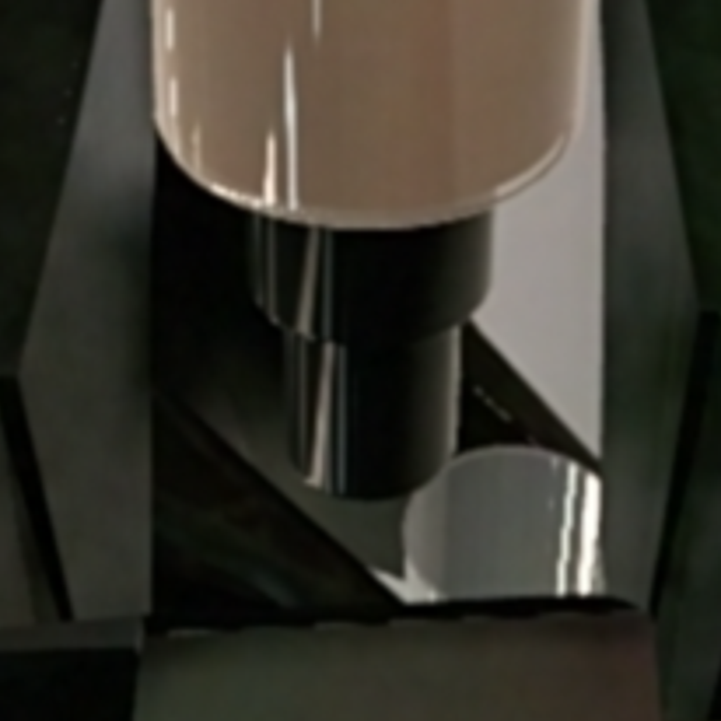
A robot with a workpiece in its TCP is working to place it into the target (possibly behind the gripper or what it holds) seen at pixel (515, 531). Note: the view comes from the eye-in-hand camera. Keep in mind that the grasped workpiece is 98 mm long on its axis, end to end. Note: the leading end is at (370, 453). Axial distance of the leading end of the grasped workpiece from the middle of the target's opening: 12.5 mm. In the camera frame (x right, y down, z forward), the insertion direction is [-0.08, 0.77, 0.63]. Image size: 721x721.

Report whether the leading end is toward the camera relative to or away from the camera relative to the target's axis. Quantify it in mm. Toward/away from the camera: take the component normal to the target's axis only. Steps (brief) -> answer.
Leading end at (370, 453), target at (515, 531)
Gap along the axis ≈ 12.5 mm
Pushed straight in, it lands at (367, 536)
Its miss has a component of 14.2 px toward the camera
Scale that way ≈ 7.89 px/mm
Offset = 14.2 / 7.89 = 1.8 mm
=> 1.8 mm toward
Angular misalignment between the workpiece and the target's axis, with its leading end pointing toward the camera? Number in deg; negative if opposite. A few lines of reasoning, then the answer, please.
If it were straight, the workpiece would be seen about 41° from end-on
It's seen about 50° from end-on
Its tail end leans 50 - 41 = 9° away from the camera, so its leading end points toward the camera
=> 9
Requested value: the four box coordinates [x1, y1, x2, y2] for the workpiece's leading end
[286, 400, 454, 508]
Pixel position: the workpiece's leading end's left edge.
(286, 450)
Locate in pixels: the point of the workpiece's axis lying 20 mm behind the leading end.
(371, 282)
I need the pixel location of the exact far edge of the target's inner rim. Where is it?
(518, 449)
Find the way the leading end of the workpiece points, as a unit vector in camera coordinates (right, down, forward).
[-0.05, 0.86, 0.50]
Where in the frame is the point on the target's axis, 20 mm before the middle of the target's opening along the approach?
(529, 395)
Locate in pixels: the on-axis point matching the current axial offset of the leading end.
(524, 448)
